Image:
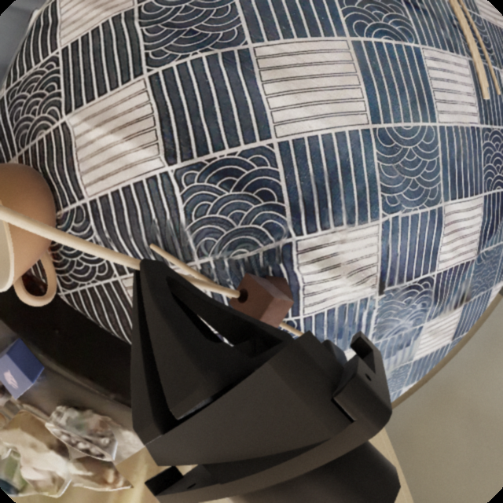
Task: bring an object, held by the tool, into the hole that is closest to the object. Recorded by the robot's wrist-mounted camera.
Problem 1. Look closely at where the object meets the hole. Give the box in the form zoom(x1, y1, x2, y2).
zoom(180, 240, 280, 340)
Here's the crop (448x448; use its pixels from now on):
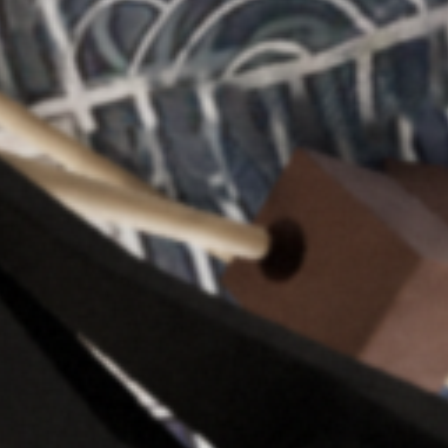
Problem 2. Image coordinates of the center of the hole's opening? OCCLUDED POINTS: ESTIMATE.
(281, 250)
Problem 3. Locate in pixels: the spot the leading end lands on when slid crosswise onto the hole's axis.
(270, 247)
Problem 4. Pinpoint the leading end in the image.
(259, 243)
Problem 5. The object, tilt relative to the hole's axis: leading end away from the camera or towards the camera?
Away
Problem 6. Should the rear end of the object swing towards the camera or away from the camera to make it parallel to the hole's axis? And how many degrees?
Away, 7°
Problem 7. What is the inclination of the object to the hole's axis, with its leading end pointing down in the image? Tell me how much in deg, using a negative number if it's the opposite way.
1
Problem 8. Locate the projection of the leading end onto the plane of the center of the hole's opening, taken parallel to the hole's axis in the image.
(269, 246)
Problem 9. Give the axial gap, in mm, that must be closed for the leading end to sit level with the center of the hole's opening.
2 mm
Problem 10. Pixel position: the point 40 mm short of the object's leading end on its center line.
(70, 190)
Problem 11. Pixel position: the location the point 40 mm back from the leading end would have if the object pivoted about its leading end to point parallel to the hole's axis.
(47, 192)
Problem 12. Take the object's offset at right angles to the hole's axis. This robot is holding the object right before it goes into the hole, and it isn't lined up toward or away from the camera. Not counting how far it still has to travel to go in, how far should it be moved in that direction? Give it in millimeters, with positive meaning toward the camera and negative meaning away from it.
+3 mm
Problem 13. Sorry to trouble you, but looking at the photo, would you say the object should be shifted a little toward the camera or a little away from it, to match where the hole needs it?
toward
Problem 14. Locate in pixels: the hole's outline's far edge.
(259, 245)
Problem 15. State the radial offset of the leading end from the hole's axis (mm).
3 mm
